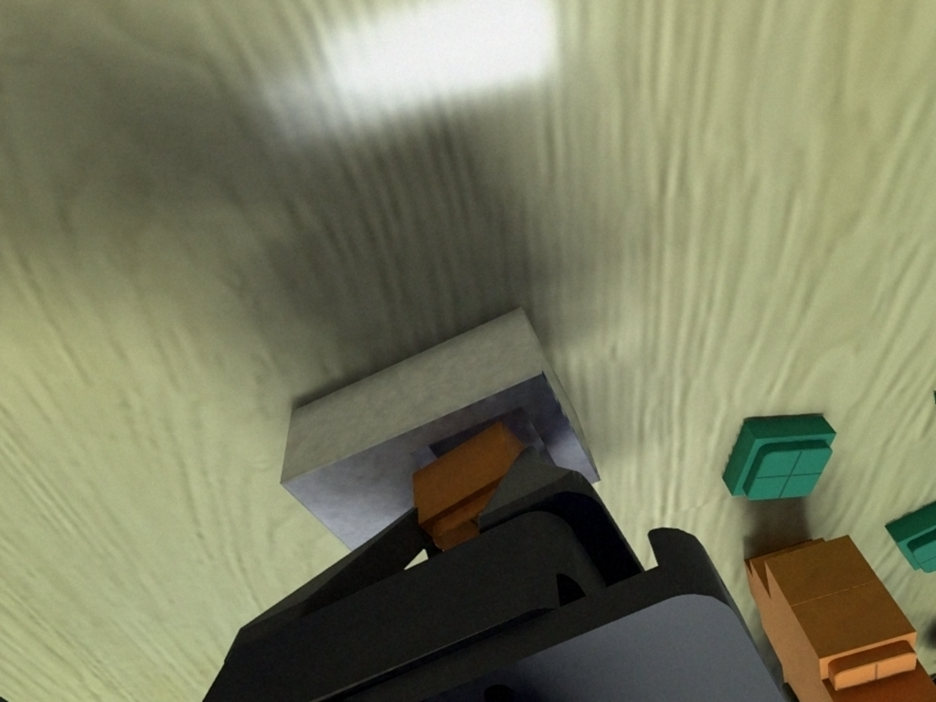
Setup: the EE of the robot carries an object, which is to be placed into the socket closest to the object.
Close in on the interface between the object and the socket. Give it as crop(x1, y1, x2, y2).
crop(320, 290, 650, 620)
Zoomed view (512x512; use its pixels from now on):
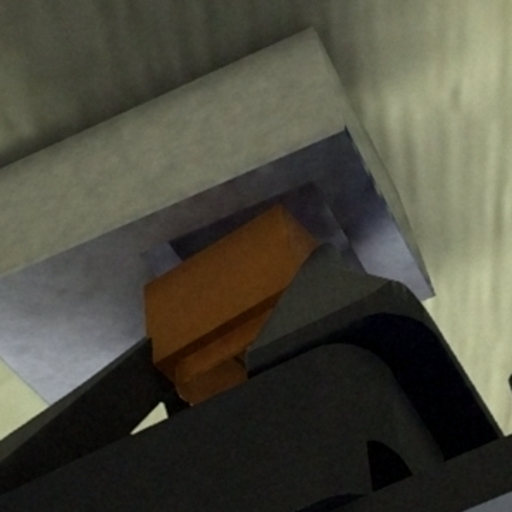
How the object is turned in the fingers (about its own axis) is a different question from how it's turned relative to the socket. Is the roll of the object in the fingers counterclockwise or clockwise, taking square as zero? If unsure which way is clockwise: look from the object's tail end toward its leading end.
counterclockwise
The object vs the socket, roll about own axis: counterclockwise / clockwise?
counterclockwise
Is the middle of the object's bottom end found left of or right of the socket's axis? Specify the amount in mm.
left, 1 mm
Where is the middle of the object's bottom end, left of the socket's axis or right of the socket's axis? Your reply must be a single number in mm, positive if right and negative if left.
-1
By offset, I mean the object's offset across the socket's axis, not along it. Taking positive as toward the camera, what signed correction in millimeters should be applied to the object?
+2 mm
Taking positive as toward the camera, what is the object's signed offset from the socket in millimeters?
-2 mm
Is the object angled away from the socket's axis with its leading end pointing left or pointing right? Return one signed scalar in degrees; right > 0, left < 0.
0
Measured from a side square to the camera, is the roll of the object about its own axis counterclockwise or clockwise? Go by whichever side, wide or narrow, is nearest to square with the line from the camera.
counterclockwise
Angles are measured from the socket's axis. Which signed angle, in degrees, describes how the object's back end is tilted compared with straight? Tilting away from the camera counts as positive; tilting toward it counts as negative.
-2°
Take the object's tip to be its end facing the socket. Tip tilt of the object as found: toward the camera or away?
As found, the tip is tilted 2° away from the camera.
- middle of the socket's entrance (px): (263, 274)
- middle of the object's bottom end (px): (258, 290)
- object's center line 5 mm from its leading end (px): (262, 309)
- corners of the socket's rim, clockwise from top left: (138, 253), (312, 179), (379, 293), (221, 356)
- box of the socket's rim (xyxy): [138, 179, 379, 356]
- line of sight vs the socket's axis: 48°
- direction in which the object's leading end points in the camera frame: [-0.11, -0.58, 0.81]
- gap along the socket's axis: 2 mm
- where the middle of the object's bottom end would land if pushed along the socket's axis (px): (257, 283)
